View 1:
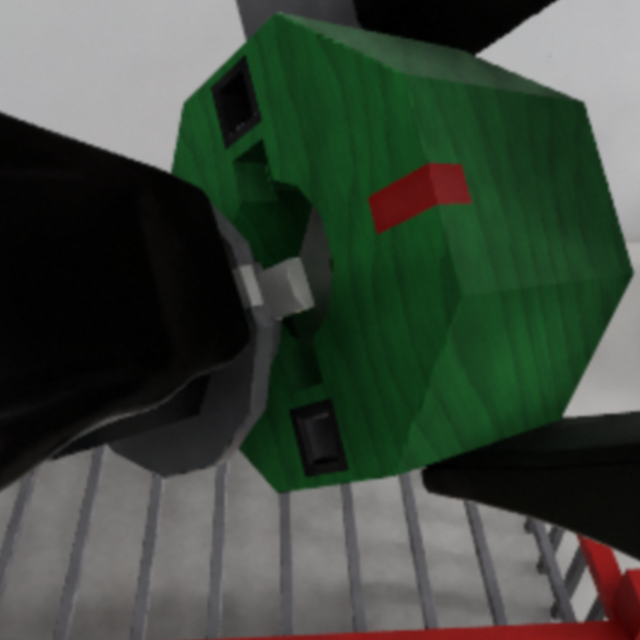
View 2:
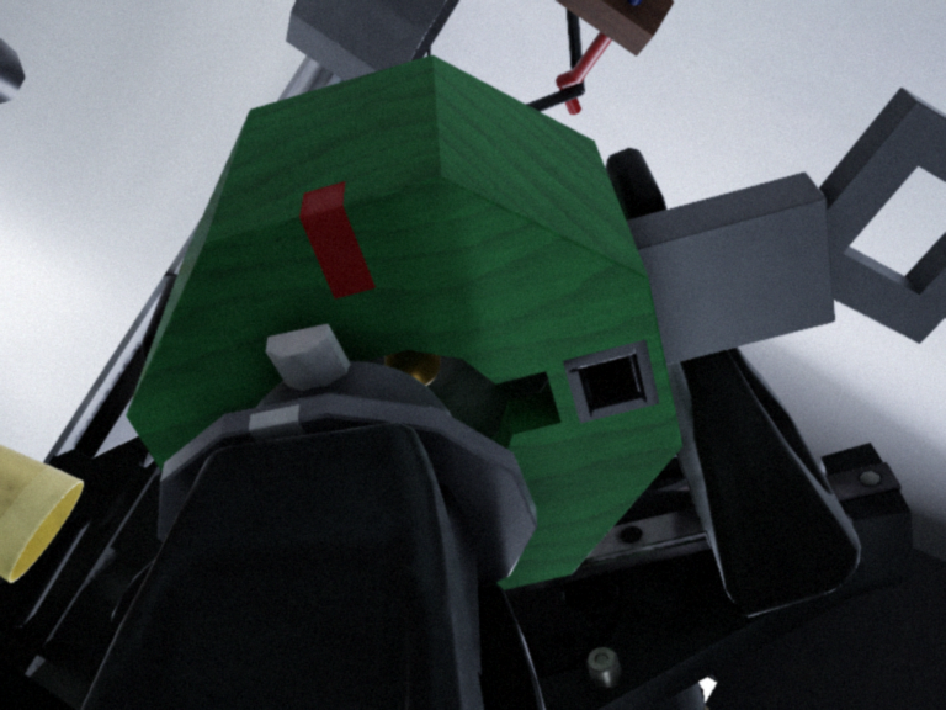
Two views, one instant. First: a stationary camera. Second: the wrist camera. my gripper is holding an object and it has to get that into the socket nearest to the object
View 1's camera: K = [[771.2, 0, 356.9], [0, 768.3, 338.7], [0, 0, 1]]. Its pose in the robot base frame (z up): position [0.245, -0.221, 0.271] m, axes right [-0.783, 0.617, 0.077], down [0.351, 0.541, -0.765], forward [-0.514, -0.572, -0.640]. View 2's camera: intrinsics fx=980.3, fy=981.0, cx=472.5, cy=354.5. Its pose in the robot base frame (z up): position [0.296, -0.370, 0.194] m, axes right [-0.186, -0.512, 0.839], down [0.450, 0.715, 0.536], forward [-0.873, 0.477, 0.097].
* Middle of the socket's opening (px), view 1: (276,266)
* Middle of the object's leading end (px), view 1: (228,315)
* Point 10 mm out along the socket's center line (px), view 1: (218,271)
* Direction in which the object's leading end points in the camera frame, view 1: [0.57, -0.15, 0.81]
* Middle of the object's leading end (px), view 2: (355,418)
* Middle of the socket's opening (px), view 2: (414,433)
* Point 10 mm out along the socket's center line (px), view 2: (415,486)
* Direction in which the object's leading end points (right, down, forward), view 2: [-0.03, -0.74, 0.67]
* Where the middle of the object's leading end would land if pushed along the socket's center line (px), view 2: (356,394)
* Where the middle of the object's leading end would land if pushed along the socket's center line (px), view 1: (254,312)

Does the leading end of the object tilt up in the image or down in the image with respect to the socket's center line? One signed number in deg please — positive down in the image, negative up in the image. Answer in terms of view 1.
-2

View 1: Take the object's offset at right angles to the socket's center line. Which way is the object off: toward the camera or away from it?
Away from the camera, 6.9 mm.

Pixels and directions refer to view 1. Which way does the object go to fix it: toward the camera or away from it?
Toward the camera, 6.9 mm.

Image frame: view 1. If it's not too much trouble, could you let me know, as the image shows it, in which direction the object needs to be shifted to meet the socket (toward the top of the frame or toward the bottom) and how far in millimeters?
Toward the top of the frame, 6.6 mm

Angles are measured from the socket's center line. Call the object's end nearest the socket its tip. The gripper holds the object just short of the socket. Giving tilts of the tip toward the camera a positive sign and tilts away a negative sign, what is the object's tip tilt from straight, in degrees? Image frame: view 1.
-12°

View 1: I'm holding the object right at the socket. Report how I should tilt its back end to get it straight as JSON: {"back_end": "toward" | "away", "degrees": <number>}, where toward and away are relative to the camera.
{"back_end": "away", "degrees": 12}
